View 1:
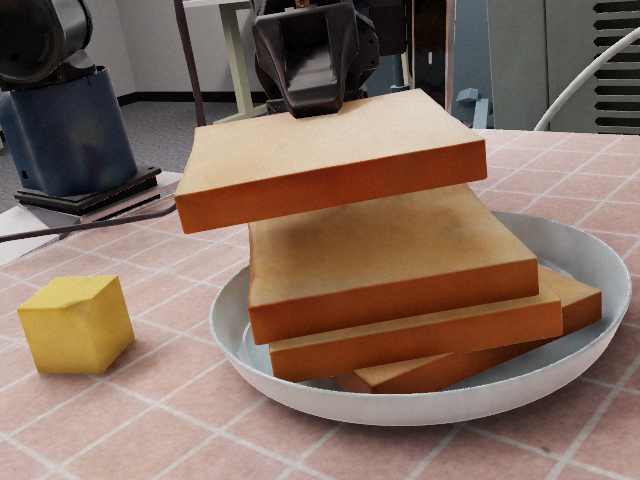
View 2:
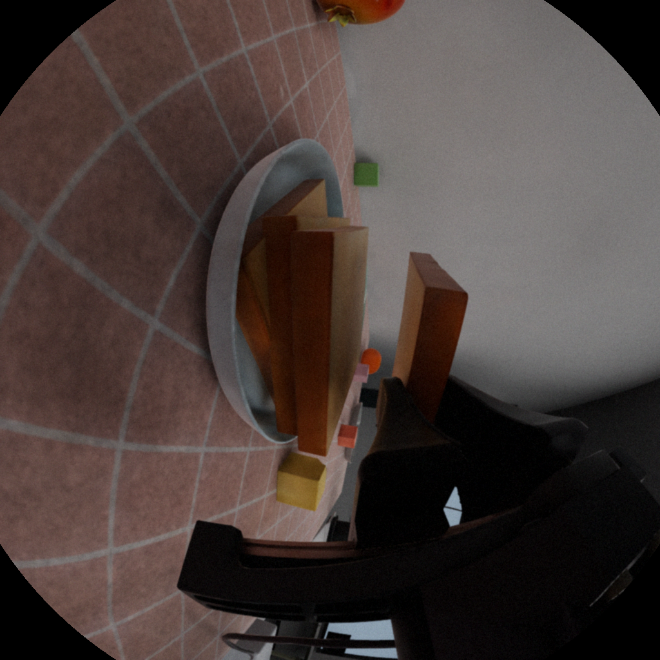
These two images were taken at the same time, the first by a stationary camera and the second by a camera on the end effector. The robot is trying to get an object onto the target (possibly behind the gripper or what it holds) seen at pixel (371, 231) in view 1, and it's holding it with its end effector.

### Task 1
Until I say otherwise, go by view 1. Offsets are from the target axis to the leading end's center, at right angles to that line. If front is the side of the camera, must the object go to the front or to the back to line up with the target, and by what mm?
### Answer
To the front, 4.6 mm.
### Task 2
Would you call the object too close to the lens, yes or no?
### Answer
No
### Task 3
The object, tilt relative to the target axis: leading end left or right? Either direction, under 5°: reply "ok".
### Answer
ok
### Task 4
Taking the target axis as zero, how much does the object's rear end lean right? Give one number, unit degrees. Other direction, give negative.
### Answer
-0.8
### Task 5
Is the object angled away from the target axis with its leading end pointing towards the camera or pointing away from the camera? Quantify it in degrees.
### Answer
away, 0.4°
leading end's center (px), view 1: (323, 167)
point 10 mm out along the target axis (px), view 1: (368, 210)
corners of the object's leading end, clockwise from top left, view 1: (202, 157), (424, 117), (489, 180), (183, 235)
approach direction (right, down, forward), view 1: [0.14, 0.92, 0.36]
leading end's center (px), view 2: (400, 357)
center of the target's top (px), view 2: (352, 322)
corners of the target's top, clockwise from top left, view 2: (333, 232), (368, 225), (359, 357), (326, 458)
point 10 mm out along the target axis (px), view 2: (369, 324)
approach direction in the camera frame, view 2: [-0.97, -0.12, 0.21]
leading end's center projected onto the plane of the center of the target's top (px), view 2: (349, 351)
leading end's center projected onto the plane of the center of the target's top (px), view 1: (333, 233)
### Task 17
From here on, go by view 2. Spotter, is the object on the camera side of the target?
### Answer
No
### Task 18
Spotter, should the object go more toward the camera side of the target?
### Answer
Yes
